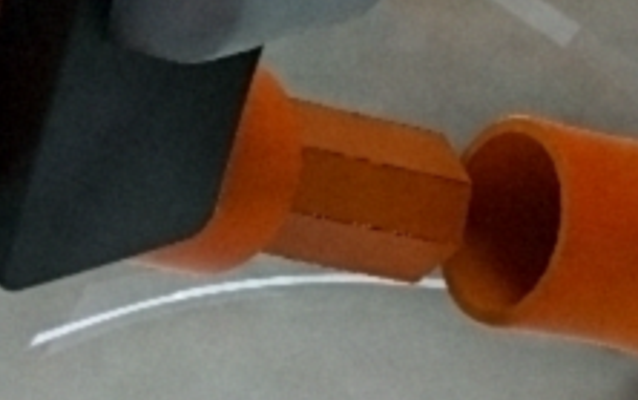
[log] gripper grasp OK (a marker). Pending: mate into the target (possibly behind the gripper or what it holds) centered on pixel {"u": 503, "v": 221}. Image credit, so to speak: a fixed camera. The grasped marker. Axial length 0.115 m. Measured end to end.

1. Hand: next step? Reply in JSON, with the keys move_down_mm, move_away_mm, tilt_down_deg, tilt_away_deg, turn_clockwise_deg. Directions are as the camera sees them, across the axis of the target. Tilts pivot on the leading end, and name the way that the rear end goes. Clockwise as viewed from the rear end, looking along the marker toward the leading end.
{"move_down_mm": -0.2, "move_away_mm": -6.1, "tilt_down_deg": 1, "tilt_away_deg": 17, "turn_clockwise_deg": 0}
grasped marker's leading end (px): (405, 204)
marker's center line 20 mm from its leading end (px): (262, 173)
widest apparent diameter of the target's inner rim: 182 px
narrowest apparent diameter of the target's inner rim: 112 px
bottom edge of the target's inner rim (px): (486, 311)
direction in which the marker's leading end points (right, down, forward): [0.57, 0.12, 0.82]
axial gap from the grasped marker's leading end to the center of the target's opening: 5.6 mm
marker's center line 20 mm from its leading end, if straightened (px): (211, 168)
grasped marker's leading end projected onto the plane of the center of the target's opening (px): (458, 214)
